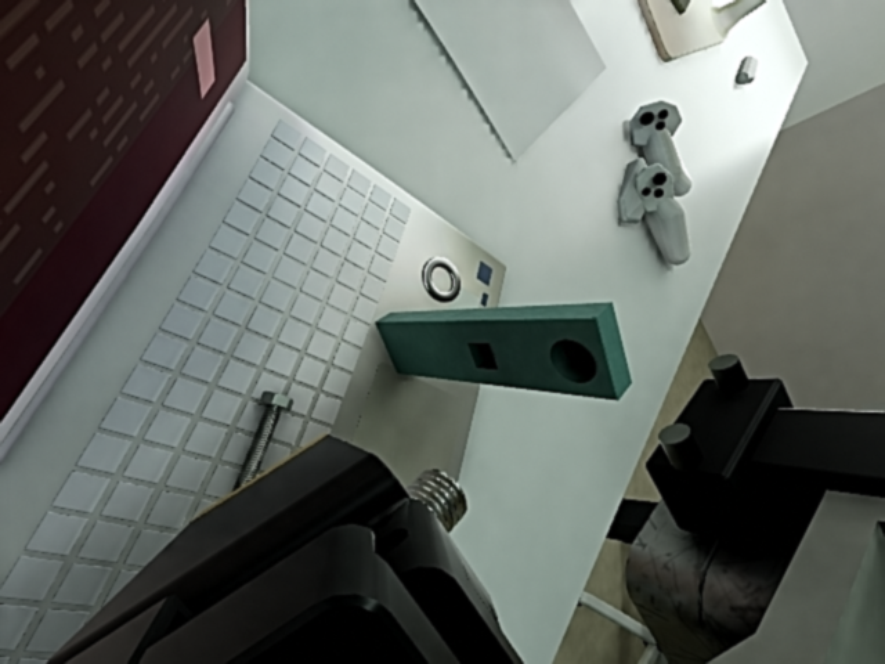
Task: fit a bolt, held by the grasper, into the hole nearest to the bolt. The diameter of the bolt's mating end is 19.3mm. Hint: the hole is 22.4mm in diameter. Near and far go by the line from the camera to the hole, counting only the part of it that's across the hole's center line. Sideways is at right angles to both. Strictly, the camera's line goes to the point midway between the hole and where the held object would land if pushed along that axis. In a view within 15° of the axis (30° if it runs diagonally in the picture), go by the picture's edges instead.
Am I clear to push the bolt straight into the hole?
Not yet. Tilt the bolt's rear end 6° away from the viewer, pivoting on its leading end. Then push it straight in.
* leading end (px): [446, 490]
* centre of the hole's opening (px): [572, 361]
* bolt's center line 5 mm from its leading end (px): [437, 500]
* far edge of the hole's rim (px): [560, 374]
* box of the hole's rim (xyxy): [550, 339, 596, 383]
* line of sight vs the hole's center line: 44°
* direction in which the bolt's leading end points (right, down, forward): [0.61, -0.41, 0.68]
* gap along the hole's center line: 86.0 mm
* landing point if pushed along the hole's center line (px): [571, 360]
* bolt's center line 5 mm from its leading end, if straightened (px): [436, 500]
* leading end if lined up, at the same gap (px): [447, 491]
